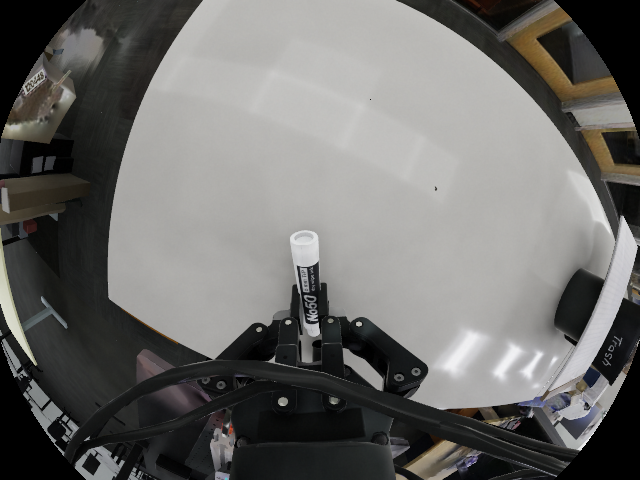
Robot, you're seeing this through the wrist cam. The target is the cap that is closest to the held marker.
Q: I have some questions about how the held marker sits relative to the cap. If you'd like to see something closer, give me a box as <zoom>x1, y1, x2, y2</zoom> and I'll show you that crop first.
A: <zoom>260, 290, 360, 390</zoom>
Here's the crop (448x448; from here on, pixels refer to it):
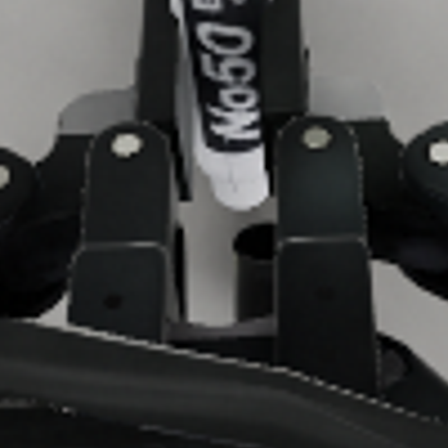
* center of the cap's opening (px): (267, 241)
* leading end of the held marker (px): (242, 185)
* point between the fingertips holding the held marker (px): (225, 13)
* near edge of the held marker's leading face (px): (244, 209)
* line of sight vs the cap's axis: 51°
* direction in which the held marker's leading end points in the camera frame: [0.05, 0.84, 0.54]
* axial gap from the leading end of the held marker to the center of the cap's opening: 18.7 mm
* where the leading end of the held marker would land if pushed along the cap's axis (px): (248, 251)
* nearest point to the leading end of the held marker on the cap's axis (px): (261, 175)
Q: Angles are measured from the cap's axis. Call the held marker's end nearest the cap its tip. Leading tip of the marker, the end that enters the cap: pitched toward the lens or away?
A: Away
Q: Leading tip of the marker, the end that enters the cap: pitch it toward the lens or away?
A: Toward the lens
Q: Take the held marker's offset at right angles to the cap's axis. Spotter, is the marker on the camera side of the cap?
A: Yes
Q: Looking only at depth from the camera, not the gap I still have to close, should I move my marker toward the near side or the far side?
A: Toward the far side.
